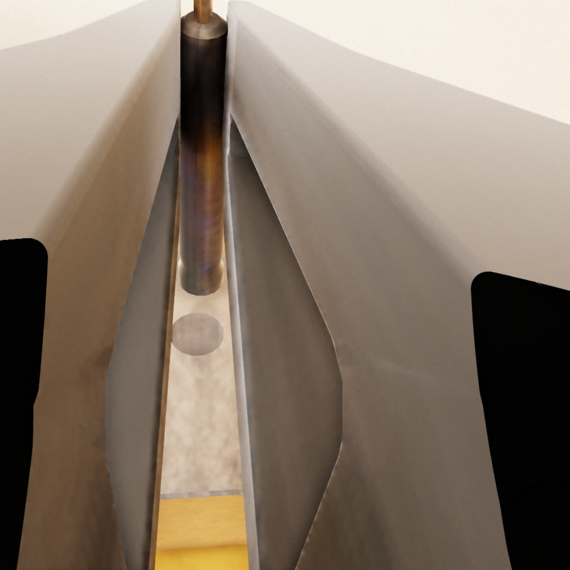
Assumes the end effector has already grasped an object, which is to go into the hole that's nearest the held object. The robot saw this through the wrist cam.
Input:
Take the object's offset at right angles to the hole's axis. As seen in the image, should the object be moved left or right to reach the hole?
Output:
Left
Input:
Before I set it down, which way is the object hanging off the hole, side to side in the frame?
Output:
Right
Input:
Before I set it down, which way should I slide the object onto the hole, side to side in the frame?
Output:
Left
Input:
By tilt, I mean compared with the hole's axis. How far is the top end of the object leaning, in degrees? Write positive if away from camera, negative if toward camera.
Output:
-3.2°
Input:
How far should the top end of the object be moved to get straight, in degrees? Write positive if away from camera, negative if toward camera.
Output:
+3.2°
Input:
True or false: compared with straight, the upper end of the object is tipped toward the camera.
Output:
True
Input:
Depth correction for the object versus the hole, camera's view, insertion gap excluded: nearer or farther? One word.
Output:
nearer
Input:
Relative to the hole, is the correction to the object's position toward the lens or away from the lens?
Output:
Toward the lens
